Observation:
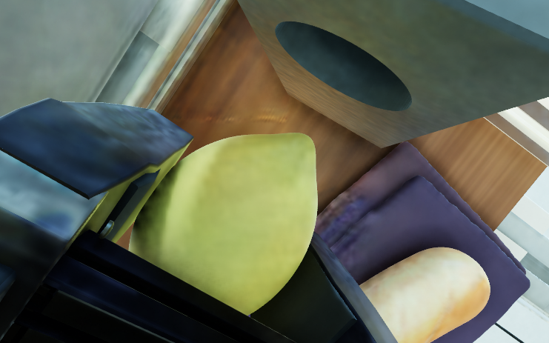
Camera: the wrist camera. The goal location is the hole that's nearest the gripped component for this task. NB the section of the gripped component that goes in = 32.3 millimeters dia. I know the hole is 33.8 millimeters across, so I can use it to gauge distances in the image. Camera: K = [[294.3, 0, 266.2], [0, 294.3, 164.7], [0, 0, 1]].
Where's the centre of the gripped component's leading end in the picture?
x=309, y=137
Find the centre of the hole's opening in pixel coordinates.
x=340, y=71
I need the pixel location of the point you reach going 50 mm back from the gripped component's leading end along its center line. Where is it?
x=182, y=273
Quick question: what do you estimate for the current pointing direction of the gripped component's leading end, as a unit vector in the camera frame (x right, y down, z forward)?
[0.66, -0.72, -0.23]
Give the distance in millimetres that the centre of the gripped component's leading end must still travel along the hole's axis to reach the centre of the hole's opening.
15.7 mm
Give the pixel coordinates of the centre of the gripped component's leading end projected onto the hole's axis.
x=302, y=132
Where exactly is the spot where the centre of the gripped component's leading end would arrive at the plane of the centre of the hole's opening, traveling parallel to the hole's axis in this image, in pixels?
x=346, y=78
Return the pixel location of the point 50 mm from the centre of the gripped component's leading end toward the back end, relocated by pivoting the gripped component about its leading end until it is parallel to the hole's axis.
x=203, y=308
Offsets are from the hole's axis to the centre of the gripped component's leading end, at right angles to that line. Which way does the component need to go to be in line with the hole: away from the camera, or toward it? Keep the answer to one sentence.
It needs to go toward the camera.
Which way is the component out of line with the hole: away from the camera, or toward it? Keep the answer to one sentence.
It is out of line away from the camera.
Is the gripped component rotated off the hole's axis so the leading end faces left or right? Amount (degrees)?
right, 11°
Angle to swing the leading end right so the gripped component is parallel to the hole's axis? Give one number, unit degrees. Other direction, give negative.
-11
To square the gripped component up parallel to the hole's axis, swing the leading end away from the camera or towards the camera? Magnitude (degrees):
away, 7°
